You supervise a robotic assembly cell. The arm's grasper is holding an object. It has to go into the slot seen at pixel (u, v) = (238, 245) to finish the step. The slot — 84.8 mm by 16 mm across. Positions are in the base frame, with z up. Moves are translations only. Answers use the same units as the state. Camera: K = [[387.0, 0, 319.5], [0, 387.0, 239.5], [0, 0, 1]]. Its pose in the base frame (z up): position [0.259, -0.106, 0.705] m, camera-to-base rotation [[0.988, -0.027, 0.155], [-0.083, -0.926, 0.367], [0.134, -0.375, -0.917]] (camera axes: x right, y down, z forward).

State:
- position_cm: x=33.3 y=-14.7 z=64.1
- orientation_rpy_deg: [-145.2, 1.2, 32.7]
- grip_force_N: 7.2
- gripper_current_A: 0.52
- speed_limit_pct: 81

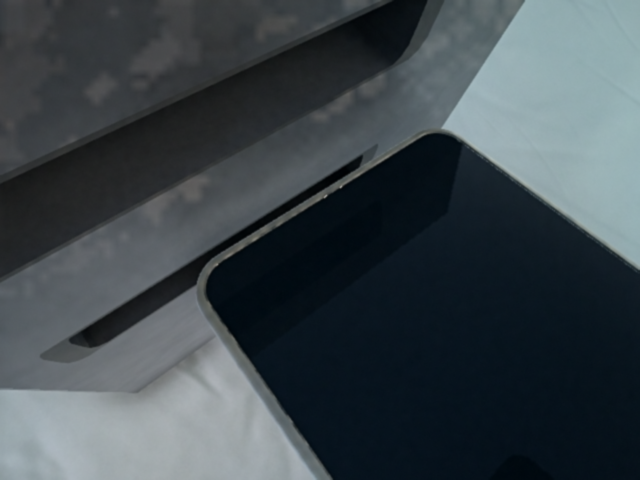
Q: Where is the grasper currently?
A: x=33.3 y=-14.7 z=64.1

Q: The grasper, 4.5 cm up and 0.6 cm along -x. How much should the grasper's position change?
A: x=-0.6 y=0.0 z=4.5

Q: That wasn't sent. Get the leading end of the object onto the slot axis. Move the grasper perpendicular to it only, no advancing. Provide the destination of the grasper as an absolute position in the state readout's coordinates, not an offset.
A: x=31.4 y=-15.9 z=62.9
